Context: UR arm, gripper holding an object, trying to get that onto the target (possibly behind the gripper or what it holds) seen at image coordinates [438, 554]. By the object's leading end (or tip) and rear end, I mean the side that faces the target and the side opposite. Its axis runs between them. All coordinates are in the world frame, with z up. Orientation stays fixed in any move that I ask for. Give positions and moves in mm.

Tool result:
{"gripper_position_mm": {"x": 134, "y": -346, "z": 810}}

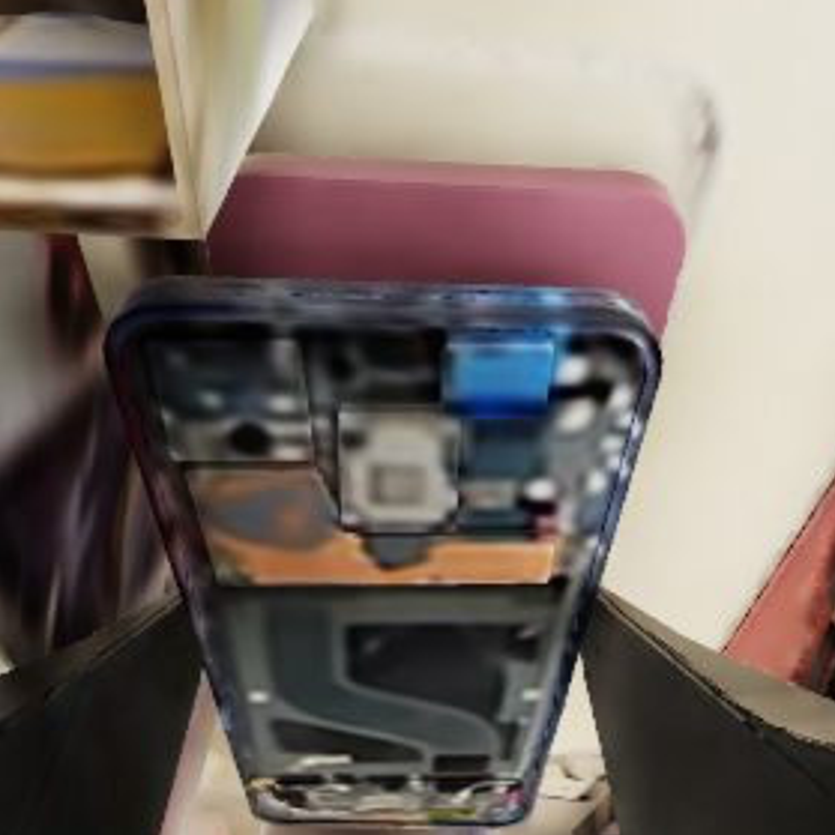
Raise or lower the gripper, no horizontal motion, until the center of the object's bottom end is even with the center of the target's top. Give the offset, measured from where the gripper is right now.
{"x": 0, "y": 0, "z": -15}
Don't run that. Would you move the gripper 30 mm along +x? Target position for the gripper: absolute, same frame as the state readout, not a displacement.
{"x": 164, "y": -346, "z": 810}
